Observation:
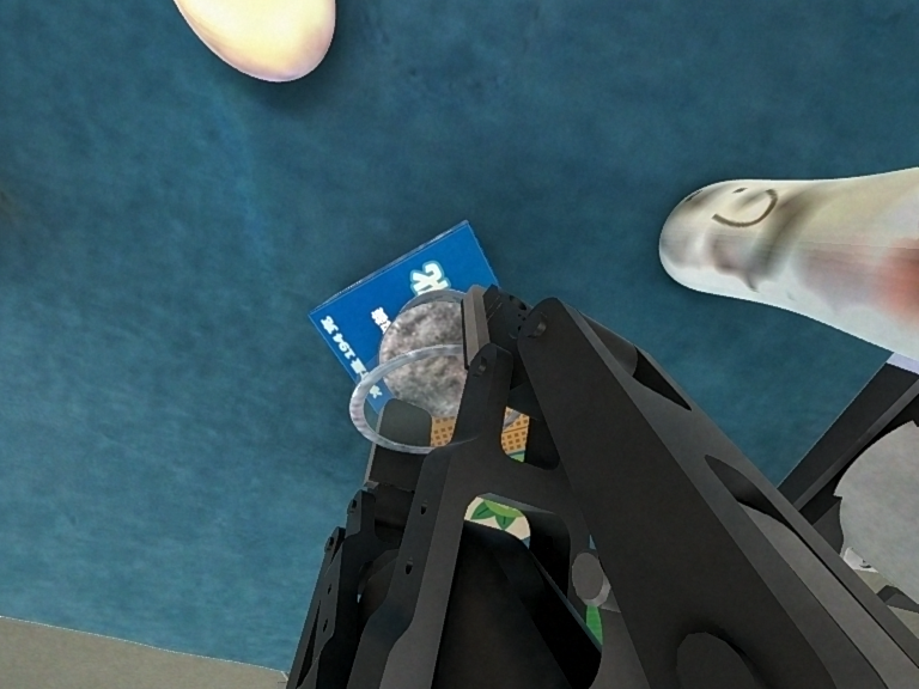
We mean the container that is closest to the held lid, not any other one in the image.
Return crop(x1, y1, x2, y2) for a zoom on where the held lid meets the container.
crop(250, 280, 610, 640)
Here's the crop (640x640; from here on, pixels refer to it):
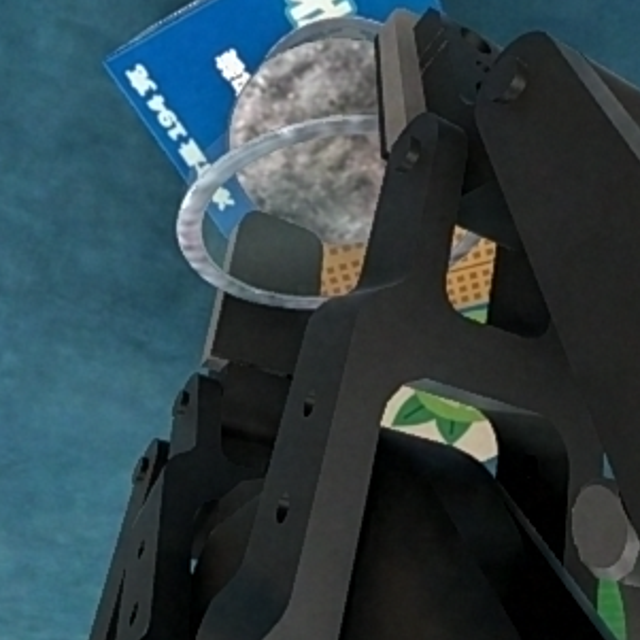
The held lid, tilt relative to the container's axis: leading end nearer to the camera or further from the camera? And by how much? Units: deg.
nearer, 23°
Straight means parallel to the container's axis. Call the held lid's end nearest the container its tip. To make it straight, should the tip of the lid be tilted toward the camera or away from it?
The tip should be tilted 23° away from the camera.
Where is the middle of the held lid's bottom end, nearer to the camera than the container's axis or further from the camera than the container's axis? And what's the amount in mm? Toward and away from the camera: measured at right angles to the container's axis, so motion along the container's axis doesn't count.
nearer, 4 mm
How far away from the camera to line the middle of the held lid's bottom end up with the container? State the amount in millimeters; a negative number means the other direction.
4
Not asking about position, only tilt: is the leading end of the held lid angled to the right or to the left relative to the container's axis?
left
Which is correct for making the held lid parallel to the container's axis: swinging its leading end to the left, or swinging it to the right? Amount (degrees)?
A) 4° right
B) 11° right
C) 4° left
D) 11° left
B
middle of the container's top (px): [342, 148]
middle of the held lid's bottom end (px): [339, 204]
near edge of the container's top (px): [352, 35]
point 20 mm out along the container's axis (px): [338, 185]
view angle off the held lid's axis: 53°
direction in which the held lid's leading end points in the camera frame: [-0.15, -0.70, 0.70]
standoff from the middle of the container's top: 35 mm
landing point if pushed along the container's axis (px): [345, 134]
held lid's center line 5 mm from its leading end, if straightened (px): [338, 217]
